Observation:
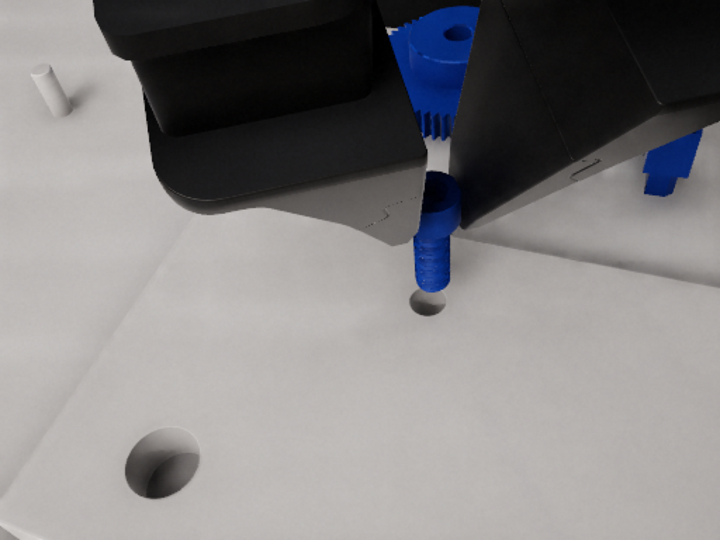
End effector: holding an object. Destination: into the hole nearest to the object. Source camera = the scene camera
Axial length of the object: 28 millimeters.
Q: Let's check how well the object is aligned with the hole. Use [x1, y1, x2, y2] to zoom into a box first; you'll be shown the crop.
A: [310, 190, 520, 400]
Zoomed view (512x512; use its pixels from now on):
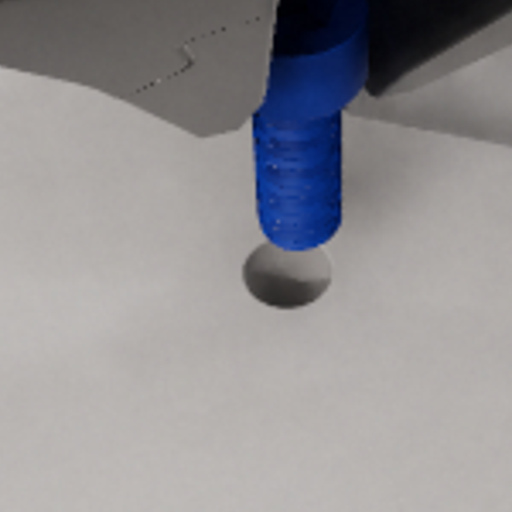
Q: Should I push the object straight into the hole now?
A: No. Move the object 1 mm left and 4 mm away from the camera. Then push it straight in.
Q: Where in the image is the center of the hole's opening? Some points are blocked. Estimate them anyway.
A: (287, 271)
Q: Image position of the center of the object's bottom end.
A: (299, 217)
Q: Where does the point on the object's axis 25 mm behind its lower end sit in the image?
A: (294, 30)
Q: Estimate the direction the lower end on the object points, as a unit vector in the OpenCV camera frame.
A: [0.09, 0.64, 0.77]
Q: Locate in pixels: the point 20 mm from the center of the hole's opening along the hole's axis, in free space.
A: (279, 143)
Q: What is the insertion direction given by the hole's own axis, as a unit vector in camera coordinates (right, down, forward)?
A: [0.11, 0.63, 0.77]
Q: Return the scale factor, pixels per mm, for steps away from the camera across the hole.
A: 7.8
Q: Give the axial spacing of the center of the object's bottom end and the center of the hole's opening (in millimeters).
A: 14 mm
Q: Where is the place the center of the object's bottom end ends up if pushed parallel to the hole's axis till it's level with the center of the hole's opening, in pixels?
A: (304, 303)
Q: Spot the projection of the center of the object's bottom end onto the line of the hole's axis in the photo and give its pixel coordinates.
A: (282, 184)
